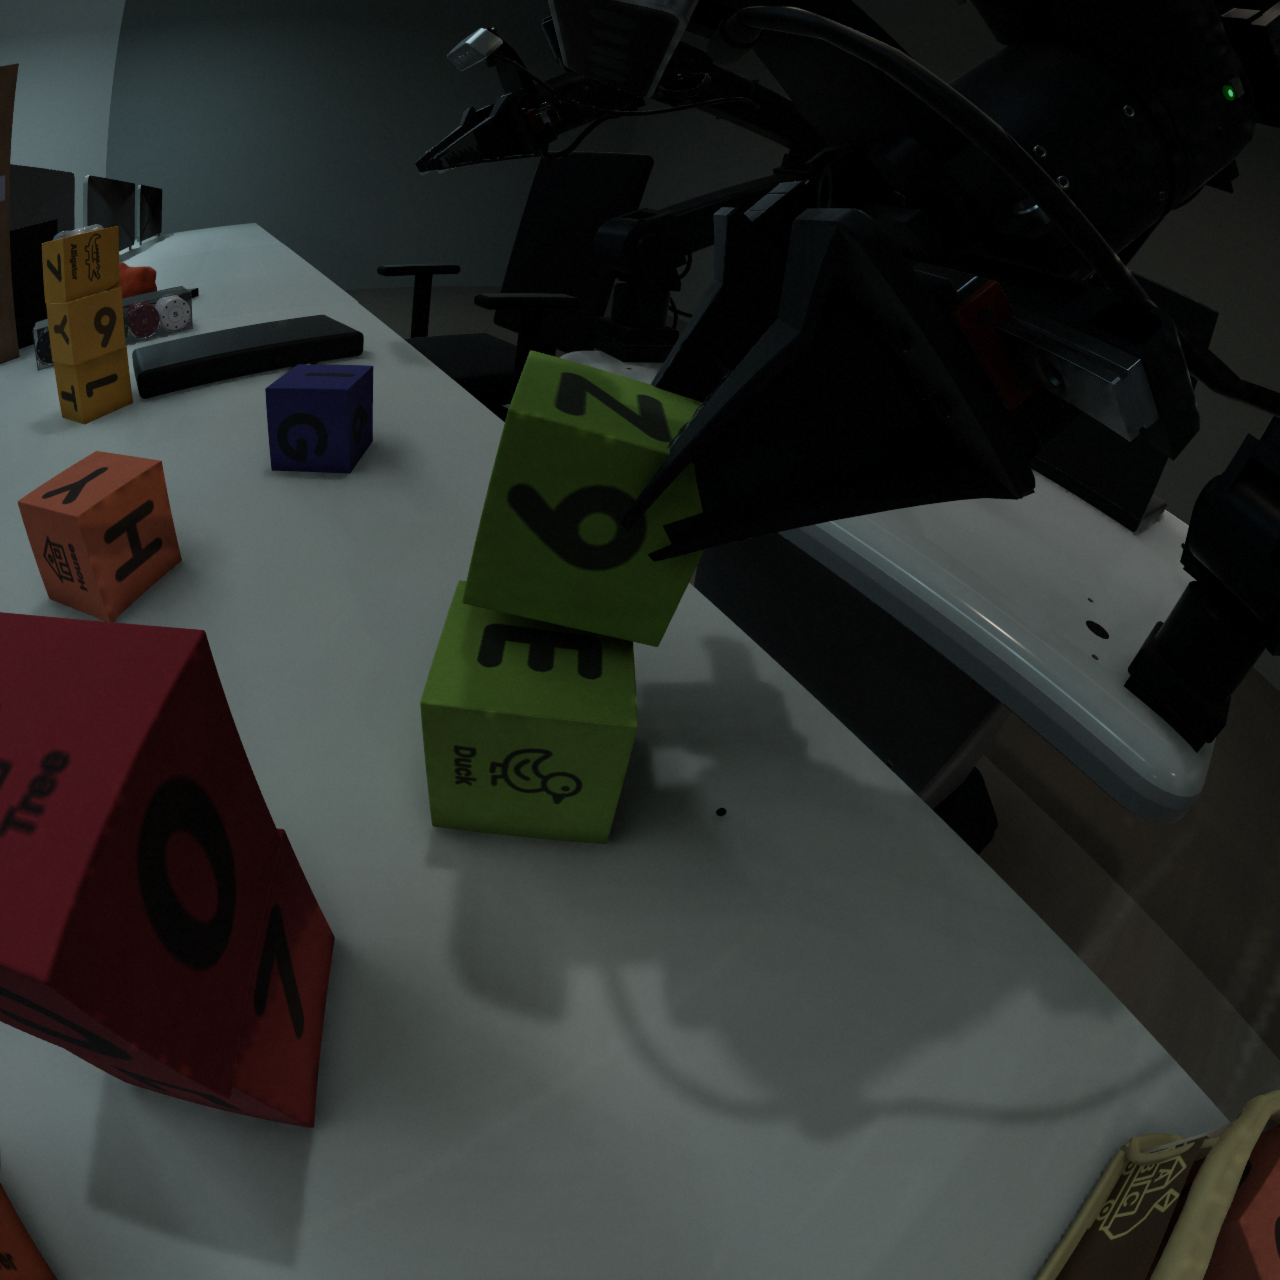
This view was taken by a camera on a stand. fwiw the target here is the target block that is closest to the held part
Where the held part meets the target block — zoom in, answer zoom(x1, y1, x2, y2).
zoom(270, 310, 730, 770)
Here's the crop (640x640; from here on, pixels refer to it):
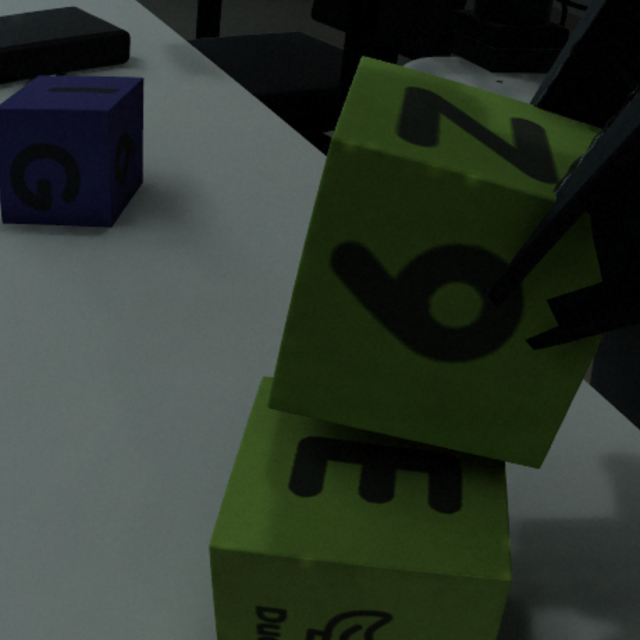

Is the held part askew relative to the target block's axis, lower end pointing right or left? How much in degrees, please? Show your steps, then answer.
Lower end at (409, 361)
30 mm back along its center line: (456, 226)
If it were straight, that would be at (430, 220)
The difference has a component of 26.2 px right
At about 5.64 px/mm, that's 26.2 / 5.64 = 4.6 mm
Its top leans asin(4.6 / 30) = 9° that way, so its lower end points left
Answer: Left, 9 degrees

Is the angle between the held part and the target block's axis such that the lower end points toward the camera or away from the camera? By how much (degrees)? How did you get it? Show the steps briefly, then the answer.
Lower end at (409, 361)
30 mm back along its center line: (456, 226)
If it were straight, that would be at (430, 220)
The difference has a component of 1.0 px toward the camera
At about 2.21 px/mm, that's 1.0 / 2.21 = 0.5 mm
Its top leans asin(0.5 / 30) = 1° that way, so its lower end points away from the camera
Answer: Away, 1 degree

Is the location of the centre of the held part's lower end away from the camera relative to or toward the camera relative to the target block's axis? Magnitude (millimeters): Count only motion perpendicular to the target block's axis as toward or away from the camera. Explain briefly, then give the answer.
Lower end at (409, 361), target block at (371, 465)
Gap along the axis ≈ 8.7 mm
Pushed straight on, it lands at (405, 397)
Its miss has a component of 71.4 px away from the camera
Scale that way ≈ 3.17 px/mm
Offset = 71.4 / 3.17 = 22.5 mm
Answer: Away, 22.5 mm

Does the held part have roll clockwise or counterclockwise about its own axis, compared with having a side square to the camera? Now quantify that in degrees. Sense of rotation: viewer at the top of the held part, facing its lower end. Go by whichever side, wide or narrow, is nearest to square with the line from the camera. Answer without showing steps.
Counterclockwise, 9 degrees

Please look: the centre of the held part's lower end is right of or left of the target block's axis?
Right

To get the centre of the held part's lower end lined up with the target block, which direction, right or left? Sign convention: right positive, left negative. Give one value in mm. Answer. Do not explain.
-4.7

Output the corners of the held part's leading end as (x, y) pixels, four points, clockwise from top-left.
(303, 271), (519, 326), (540, 470), (266, 409)

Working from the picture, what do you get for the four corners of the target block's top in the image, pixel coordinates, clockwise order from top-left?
(262, 373), (504, 403), (512, 581), (204, 544)

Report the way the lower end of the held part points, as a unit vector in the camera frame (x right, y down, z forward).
[-0.33, 0.74, 0.59]

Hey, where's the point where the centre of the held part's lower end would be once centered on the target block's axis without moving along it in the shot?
(375, 427)
